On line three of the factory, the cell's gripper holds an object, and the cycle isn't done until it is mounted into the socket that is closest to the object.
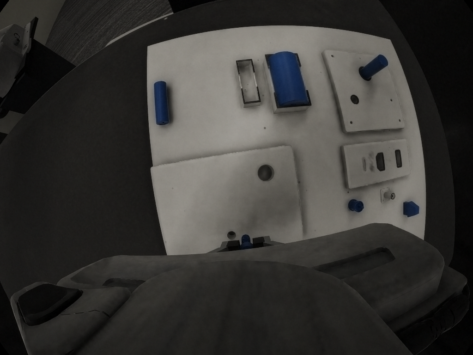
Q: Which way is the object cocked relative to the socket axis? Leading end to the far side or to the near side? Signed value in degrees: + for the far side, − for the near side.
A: -6

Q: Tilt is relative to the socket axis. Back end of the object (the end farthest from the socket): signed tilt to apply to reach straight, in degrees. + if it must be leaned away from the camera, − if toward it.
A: -6°

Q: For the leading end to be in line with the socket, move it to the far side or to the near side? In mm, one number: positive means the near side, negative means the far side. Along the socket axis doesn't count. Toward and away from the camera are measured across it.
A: -1.5

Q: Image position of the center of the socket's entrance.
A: (231, 235)

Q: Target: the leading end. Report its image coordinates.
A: (245, 238)

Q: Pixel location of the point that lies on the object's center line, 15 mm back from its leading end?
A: (246, 245)

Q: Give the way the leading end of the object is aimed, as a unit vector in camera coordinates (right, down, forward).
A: [-0.01, -0.13, 0.99]

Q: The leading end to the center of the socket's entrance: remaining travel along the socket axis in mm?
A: Can't tell exactly from this far: roughly 6 to 28 mm. A closer look would help.

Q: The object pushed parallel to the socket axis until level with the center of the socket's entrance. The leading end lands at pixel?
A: (245, 233)

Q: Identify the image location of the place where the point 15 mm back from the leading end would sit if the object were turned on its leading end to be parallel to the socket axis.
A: (246, 243)

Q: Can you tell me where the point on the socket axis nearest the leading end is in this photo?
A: (231, 240)
